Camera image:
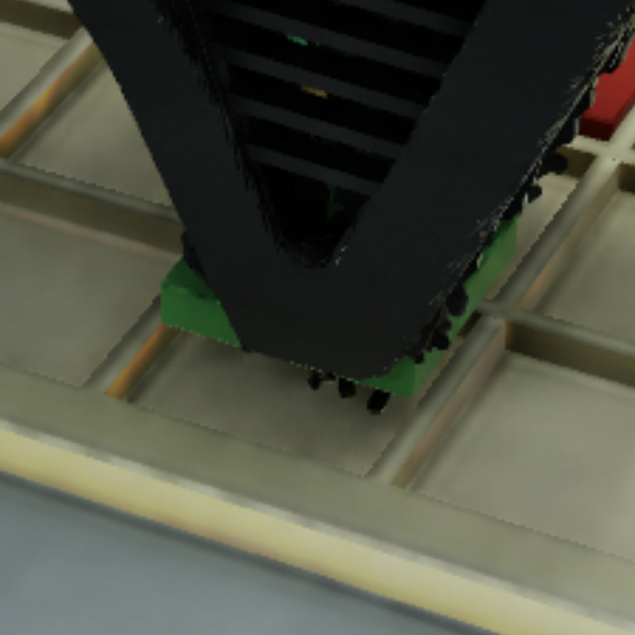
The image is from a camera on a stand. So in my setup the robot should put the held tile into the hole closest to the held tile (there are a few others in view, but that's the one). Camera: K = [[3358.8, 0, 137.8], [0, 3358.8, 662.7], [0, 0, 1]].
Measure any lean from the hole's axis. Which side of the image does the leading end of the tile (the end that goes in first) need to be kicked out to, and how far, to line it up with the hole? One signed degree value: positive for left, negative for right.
-2°
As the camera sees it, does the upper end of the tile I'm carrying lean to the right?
Yes
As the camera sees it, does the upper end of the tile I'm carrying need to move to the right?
No
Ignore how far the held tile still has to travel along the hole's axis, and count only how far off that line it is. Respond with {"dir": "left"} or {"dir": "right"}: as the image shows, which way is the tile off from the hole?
{"dir": "right"}
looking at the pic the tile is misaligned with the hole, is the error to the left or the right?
to the right
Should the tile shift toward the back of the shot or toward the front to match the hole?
Toward the front
